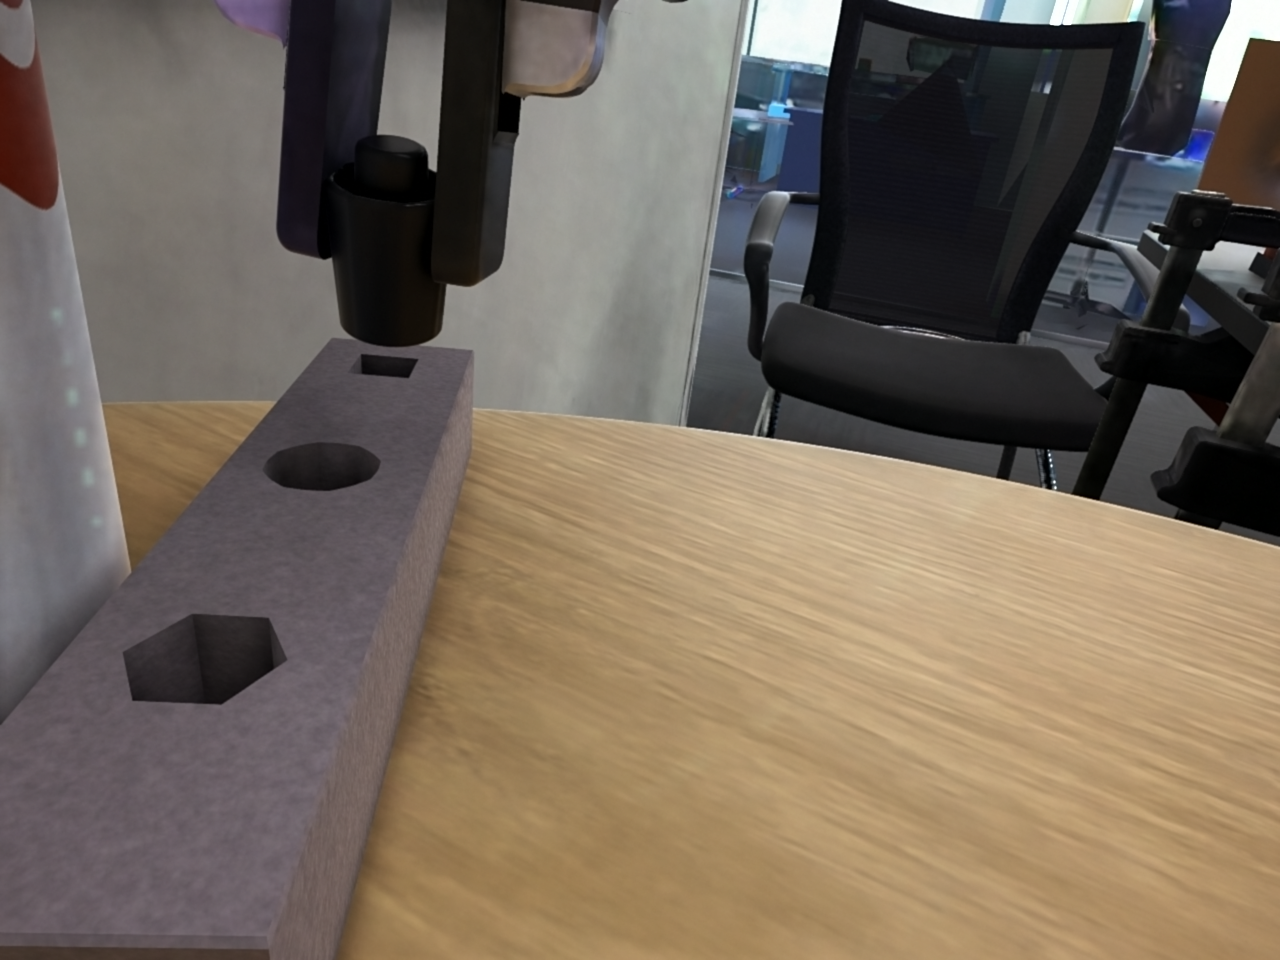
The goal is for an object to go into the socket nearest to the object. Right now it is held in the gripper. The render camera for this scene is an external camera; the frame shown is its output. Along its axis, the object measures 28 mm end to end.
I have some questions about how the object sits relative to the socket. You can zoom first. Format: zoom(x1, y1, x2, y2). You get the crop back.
zoom(150, 70, 630, 550)
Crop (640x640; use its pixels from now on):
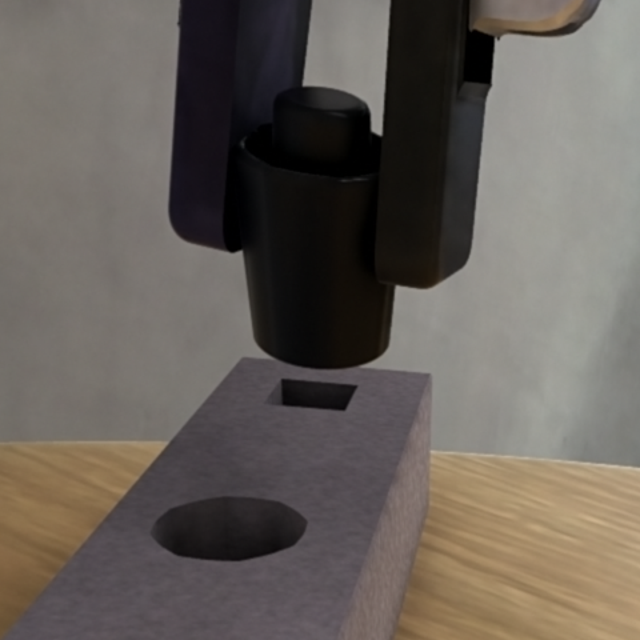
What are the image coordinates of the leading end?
(322, 339)
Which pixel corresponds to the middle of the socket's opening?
(230, 527)
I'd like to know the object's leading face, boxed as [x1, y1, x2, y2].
[252, 308, 389, 371]
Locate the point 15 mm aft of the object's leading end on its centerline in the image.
(322, 217)
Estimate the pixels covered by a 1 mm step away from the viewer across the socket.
3.5
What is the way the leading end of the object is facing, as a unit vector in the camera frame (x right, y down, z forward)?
[-0.17, 0.79, 0.59]
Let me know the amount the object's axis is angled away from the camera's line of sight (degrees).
62
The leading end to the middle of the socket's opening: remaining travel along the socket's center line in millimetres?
24.7 mm
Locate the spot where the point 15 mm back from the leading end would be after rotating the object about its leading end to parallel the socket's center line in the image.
(320, 210)
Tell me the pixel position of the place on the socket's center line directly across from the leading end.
(220, 336)
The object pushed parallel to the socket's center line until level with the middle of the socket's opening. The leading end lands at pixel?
(325, 525)
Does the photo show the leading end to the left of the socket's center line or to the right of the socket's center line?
Right
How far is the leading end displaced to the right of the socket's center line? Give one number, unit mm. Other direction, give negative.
11.4
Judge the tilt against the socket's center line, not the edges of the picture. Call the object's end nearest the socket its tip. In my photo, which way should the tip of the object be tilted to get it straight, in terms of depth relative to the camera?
Toward the camera
